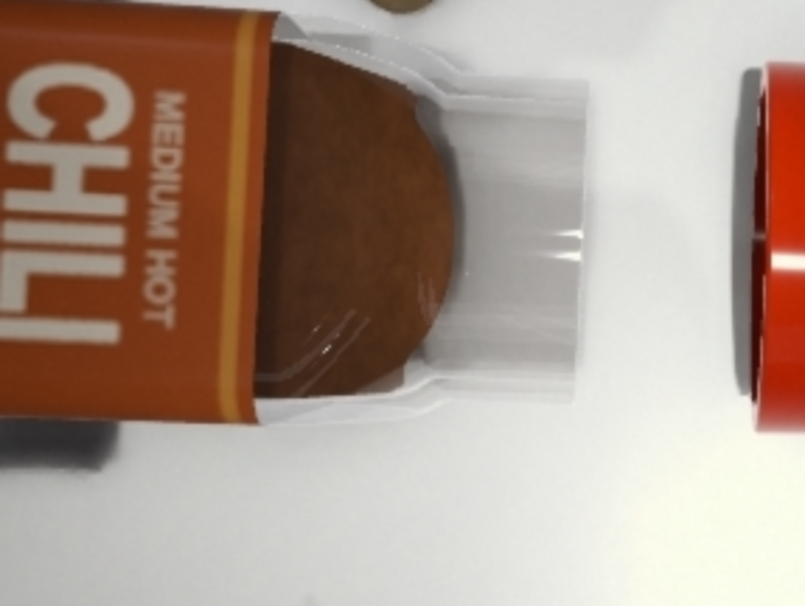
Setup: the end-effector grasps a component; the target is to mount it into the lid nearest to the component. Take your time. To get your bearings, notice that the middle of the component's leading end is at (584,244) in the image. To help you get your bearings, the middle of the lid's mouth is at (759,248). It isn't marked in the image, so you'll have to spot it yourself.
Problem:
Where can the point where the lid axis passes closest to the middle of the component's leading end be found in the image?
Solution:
(586,243)
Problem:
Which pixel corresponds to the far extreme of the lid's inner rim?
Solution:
(755,248)
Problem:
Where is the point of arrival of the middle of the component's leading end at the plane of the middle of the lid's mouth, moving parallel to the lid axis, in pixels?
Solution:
(760,248)
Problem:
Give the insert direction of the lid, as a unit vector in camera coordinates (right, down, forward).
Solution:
[1.00, 0.03, 0.00]
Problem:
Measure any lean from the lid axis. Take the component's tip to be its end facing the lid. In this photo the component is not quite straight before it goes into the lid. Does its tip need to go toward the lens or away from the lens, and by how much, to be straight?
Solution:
Toward the lens, 5.9°
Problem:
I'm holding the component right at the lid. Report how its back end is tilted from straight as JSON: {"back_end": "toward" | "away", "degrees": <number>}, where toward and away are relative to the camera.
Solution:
{"back_end": "toward", "degrees": 5.9}
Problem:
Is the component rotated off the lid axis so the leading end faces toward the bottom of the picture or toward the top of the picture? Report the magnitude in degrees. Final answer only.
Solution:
1.2 degrees down
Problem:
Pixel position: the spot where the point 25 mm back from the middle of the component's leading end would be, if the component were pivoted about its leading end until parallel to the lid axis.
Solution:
(371,238)
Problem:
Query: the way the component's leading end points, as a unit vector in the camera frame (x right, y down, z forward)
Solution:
[0.99, 0.04, 0.10]
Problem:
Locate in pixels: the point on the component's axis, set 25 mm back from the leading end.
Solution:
(366,233)
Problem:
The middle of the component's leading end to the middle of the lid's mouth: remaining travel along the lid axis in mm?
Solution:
20.7 mm
